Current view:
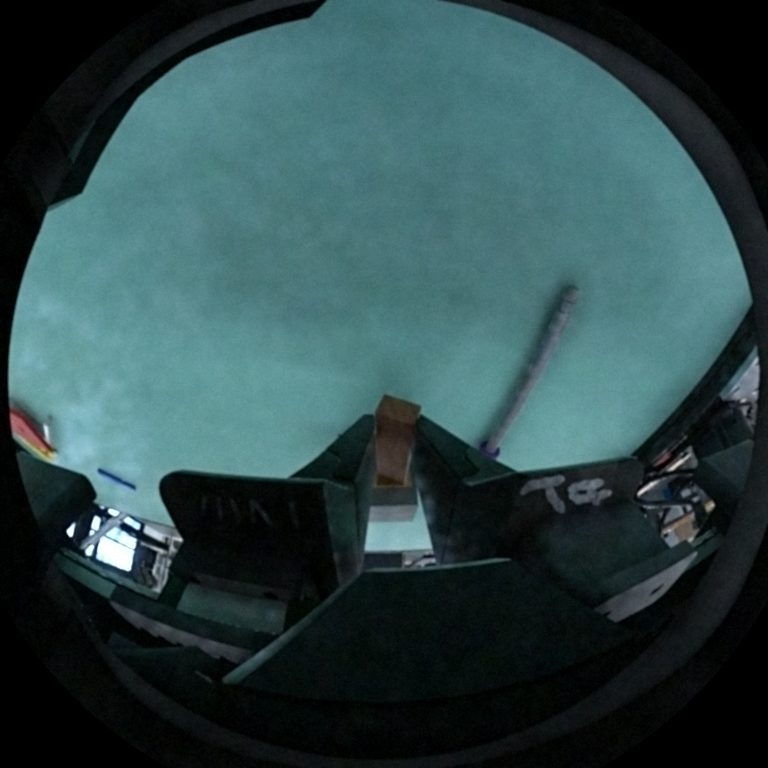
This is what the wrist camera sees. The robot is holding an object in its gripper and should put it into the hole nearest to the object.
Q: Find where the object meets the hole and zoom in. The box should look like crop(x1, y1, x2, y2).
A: crop(330, 410, 430, 510)
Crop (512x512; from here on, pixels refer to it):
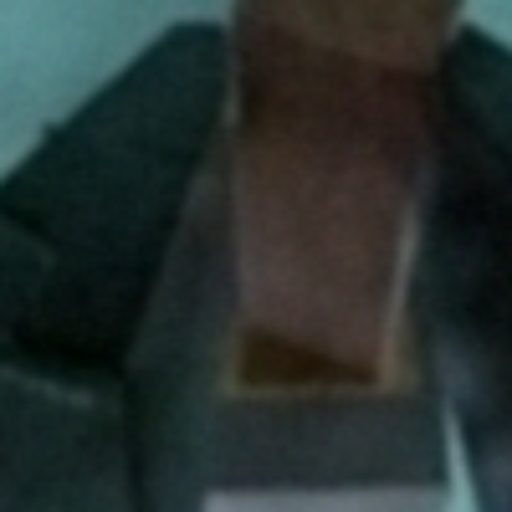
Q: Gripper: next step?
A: Twist the object 23.4° counterclockwise, as seen from its back end. Then guide it straight in.
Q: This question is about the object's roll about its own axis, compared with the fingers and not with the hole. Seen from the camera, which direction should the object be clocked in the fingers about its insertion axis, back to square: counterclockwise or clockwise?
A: counterclockwise
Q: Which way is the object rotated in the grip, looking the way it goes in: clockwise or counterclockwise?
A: clockwise
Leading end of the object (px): [317, 335]
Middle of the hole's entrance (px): [315, 350]
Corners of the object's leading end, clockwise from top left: [256, 294], [393, 344], [379, 376], [241, 325]
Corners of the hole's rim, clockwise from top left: [233, 315], [394, 312], [398, 385], [233, 387]
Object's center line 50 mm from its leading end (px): [347, 26]
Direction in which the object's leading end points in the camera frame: [-0.02, 0.67, 0.74]
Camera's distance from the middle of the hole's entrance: 15.3 cm
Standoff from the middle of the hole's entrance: 4 mm
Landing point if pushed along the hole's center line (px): [315, 353]
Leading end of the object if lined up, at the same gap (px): [317, 331]
